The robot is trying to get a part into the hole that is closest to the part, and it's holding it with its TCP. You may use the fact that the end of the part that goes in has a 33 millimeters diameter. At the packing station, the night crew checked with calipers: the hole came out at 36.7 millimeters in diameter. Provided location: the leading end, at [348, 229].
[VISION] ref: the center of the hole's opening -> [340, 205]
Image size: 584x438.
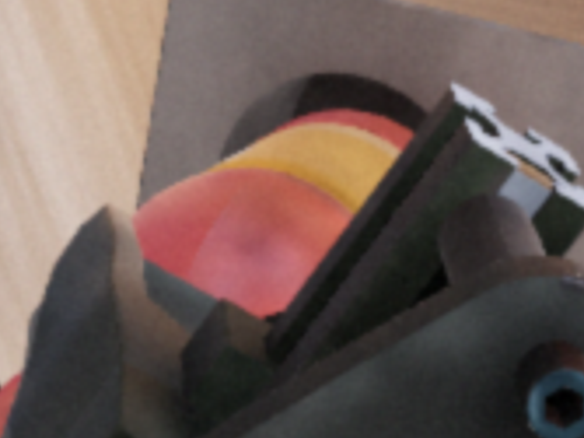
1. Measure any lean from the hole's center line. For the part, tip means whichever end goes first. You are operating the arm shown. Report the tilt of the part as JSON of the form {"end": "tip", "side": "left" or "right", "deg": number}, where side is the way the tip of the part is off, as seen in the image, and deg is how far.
{"end": "tip", "side": "left", "deg": 6}
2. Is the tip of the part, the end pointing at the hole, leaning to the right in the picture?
No
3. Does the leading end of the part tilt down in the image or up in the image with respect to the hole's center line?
Down
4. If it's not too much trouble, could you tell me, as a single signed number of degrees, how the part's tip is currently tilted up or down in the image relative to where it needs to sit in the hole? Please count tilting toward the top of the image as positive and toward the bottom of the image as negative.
-5°
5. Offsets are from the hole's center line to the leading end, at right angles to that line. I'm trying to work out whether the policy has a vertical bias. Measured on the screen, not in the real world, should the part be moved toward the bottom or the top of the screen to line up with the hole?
Top
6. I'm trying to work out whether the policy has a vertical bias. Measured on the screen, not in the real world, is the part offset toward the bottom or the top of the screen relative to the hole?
Bottom
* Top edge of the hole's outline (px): [343, 73]
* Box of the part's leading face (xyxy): [230, 108, 469, 347]
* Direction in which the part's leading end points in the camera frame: [0.31, -0.15, 0.94]
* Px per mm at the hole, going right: 7.0
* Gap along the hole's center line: 3 mm
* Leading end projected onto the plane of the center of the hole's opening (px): [356, 223]
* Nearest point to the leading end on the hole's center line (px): [332, 211]
